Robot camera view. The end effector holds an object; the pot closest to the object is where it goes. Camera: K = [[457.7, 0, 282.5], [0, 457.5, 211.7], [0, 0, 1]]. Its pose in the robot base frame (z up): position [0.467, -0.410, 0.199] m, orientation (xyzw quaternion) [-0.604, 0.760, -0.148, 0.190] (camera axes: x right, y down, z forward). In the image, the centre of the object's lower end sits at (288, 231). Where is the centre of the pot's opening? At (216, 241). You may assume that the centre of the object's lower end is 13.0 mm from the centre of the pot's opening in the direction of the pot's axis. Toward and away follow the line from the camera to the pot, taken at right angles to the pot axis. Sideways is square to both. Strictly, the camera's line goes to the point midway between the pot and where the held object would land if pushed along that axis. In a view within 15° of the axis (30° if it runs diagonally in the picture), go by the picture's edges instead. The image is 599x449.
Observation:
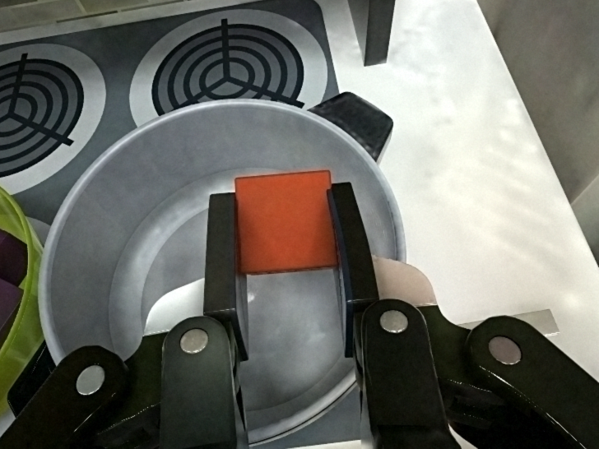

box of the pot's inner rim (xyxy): [45, 103, 396, 435]
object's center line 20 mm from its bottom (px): (286, 223)
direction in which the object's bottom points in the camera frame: [0.04, 0.15, 0.99]
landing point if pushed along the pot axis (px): (292, 248)
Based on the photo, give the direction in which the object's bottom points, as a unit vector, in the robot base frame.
[0.32, 0.00, -0.95]
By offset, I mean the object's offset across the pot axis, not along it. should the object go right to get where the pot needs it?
no
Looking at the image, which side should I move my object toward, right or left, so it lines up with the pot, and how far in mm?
Left, 22.2 mm
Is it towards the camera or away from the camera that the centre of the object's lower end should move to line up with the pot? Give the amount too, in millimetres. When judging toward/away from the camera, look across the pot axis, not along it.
away, 13.4 mm
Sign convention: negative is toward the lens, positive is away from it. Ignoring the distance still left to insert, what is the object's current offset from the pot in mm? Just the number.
-13.4
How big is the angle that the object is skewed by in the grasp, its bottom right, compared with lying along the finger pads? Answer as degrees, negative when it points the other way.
0.6
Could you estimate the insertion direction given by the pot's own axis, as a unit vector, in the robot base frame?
[0.00, 0.00, -1.00]
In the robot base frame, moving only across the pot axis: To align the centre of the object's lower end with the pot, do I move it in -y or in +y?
+y
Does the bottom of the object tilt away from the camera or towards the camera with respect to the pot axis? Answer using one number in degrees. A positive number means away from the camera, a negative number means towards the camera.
18.5
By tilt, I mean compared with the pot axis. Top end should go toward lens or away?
away
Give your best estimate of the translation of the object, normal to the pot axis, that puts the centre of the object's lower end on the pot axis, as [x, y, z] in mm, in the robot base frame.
[8.8, 24.4, 0.0]
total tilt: 18.8°
